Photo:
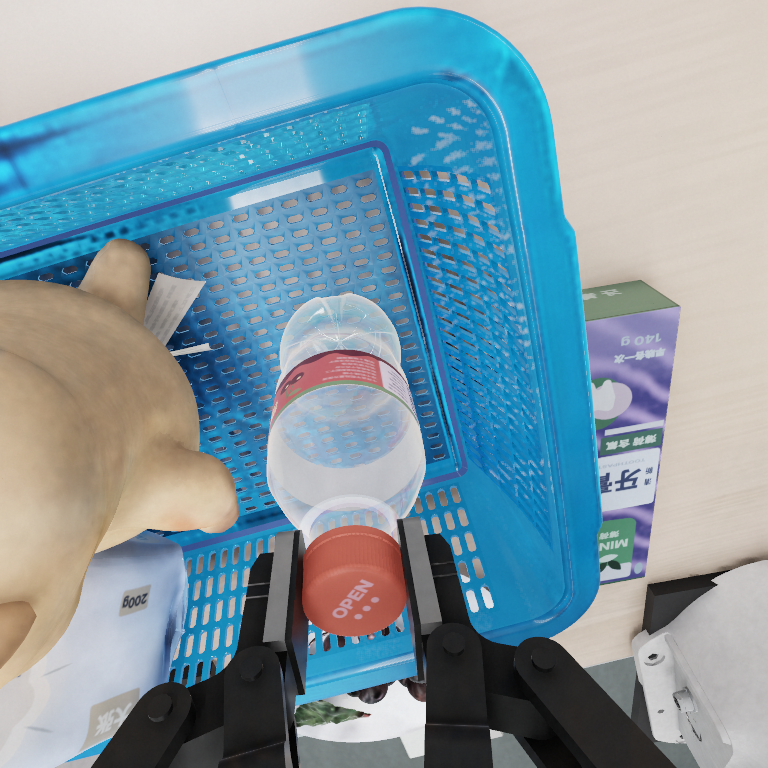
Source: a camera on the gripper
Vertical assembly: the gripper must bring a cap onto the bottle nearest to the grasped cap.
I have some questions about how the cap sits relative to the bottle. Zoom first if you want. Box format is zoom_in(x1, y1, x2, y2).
zoom_in(260, 440, 490, 670)
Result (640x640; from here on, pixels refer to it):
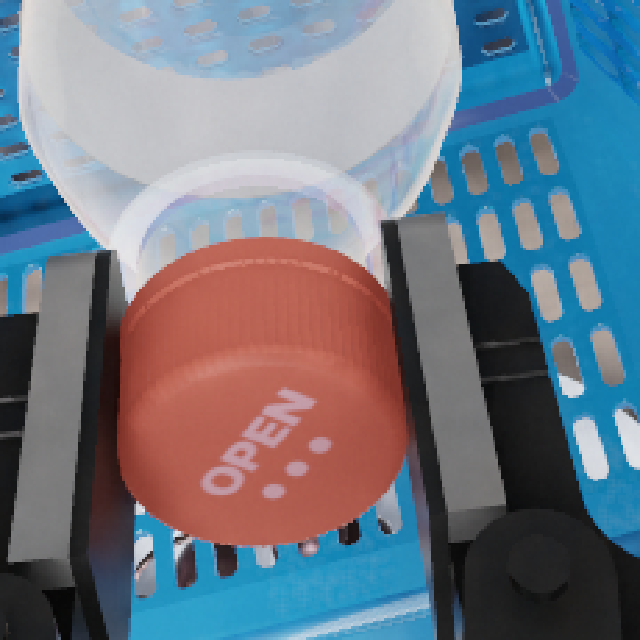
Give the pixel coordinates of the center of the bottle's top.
[252, 274]
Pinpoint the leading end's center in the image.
[259, 339]
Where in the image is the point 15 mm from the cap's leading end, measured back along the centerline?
[264, 459]
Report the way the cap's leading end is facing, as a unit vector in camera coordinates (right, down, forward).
[-0.08, -0.49, 0.87]
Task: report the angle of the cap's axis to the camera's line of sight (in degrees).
47°
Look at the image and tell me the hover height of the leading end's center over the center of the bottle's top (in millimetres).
9.2 mm
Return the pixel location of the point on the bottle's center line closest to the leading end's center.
[255, 337]
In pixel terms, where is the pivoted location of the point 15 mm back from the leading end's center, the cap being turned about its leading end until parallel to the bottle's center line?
[265, 458]
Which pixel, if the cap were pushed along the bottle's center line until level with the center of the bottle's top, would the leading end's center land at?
[255, 275]
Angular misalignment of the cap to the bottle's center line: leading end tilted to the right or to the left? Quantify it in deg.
right, 1°
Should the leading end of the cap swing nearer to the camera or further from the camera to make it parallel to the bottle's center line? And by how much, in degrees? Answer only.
further, 1°
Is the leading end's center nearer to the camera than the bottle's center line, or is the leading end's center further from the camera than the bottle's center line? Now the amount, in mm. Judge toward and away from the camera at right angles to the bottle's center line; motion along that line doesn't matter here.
further, 0.2 mm
